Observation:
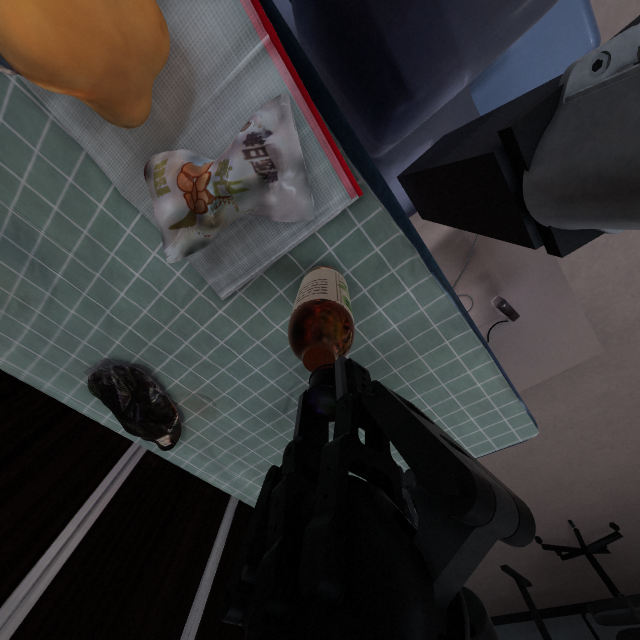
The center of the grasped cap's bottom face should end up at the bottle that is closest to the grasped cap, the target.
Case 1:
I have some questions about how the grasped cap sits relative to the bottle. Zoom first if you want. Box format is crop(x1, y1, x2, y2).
crop(300, 320, 410, 430)
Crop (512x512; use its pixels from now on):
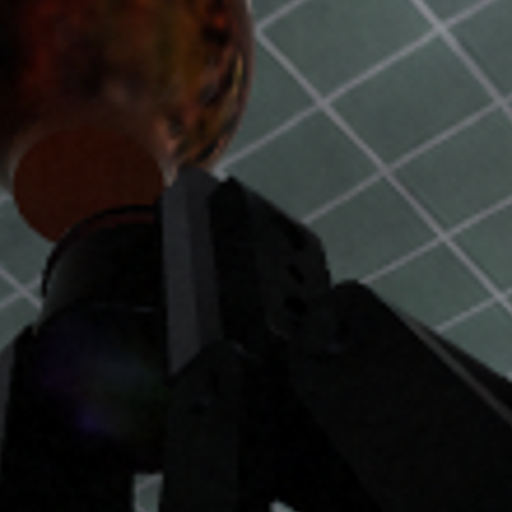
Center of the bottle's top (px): (89, 191)
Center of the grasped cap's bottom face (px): (150, 297)
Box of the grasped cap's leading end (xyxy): [43, 203, 261, 384]
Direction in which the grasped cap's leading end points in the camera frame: [0.18, -0.38, 0.91]
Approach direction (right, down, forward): [0.04, -0.47, 0.88]
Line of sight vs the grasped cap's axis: 38 deg
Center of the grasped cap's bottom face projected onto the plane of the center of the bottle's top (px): (149, 202)
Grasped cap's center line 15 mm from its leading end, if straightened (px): (151, 373)

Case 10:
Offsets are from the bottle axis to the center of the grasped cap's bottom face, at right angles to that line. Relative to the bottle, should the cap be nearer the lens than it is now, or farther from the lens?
Nearer

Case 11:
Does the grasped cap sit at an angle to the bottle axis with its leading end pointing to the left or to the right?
Right

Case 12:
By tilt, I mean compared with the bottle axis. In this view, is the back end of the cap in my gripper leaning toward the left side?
Yes

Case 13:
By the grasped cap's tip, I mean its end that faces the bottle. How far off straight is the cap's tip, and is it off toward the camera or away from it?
6°, away from the camera

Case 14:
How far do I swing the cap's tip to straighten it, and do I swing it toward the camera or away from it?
6°, toward the camera
